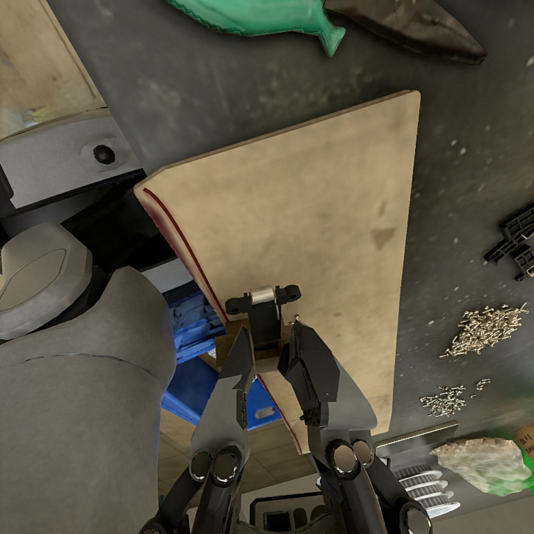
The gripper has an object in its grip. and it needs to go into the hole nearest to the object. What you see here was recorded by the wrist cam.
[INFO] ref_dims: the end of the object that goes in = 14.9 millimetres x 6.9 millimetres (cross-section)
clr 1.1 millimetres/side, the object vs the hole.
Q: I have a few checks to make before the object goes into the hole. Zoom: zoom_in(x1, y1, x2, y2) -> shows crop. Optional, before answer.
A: zoom_in(220, 270, 320, 370)
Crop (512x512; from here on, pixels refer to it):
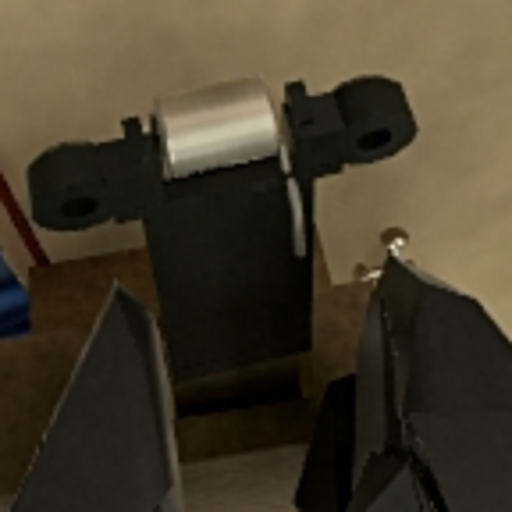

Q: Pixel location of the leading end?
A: (237, 342)

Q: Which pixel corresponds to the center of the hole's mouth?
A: (236, 368)

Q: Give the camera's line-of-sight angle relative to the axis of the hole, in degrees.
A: 16

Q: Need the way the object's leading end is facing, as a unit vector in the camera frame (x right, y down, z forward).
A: [0.03, 0.61, 0.79]

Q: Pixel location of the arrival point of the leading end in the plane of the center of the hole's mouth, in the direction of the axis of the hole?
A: (239, 368)

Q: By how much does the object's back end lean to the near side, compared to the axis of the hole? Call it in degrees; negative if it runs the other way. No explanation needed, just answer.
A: -5

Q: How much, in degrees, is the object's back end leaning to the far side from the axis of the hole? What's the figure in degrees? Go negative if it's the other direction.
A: 5

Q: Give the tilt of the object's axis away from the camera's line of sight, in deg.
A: 22

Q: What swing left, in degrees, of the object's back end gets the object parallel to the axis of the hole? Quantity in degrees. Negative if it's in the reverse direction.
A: 0

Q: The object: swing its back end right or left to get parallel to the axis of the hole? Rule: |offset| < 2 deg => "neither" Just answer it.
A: neither

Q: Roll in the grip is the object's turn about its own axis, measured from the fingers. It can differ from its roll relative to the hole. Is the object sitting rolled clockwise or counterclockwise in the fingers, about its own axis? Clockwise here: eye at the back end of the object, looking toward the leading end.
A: counterclockwise

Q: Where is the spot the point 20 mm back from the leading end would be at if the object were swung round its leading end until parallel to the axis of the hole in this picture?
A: (231, 280)

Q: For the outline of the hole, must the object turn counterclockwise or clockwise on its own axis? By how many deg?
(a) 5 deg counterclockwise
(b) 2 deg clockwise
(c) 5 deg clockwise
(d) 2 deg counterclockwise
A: c

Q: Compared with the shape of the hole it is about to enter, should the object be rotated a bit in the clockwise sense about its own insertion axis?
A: Yes

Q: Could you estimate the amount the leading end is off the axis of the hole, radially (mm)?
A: 0.3
